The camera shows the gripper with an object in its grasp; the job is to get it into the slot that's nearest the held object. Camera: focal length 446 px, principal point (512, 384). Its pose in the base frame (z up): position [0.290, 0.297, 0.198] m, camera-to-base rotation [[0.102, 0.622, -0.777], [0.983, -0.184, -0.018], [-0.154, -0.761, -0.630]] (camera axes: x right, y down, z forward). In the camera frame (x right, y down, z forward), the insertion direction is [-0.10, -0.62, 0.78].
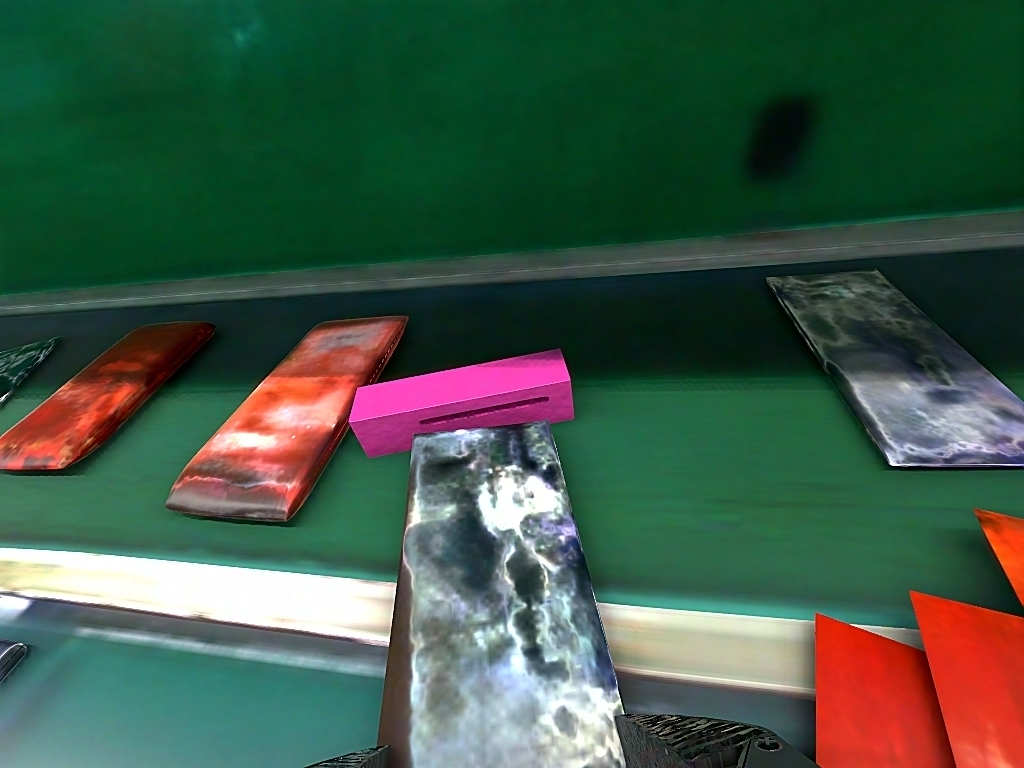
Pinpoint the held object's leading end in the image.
(481, 427)
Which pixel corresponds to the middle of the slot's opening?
(483, 411)
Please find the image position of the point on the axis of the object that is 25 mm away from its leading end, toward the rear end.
(483, 458)
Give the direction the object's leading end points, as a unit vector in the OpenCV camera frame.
[-0.10, -0.58, 0.81]
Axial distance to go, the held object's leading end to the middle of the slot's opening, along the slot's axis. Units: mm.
11.6 mm
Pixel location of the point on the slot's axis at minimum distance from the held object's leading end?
(484, 424)
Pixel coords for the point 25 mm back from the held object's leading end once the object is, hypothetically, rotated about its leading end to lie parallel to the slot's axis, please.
(484, 459)
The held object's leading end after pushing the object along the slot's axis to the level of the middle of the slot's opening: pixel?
(480, 414)
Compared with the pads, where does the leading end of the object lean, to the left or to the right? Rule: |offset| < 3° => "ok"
ok
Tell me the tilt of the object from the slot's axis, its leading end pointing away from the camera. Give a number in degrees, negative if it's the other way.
+3
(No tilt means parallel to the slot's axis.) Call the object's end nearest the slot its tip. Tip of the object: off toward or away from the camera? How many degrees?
Away, 3°
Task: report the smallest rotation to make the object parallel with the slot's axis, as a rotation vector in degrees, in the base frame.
[0, 3, 0]
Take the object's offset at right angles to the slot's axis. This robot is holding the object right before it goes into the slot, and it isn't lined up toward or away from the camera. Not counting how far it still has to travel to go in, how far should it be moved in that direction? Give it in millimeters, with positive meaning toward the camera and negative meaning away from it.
+1.9 mm
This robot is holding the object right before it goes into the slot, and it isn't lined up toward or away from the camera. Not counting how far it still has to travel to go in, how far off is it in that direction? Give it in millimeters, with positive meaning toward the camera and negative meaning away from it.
-1.9 mm
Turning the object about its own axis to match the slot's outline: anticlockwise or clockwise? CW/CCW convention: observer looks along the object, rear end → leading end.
anticlockwise
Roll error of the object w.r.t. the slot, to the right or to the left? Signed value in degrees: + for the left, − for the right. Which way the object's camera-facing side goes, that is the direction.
-7
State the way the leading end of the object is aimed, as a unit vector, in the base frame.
[-1.00, -0.01, -0.05]
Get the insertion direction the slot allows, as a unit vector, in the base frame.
[-1.00, 0.00, 0.00]
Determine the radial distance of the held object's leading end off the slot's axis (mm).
2.7
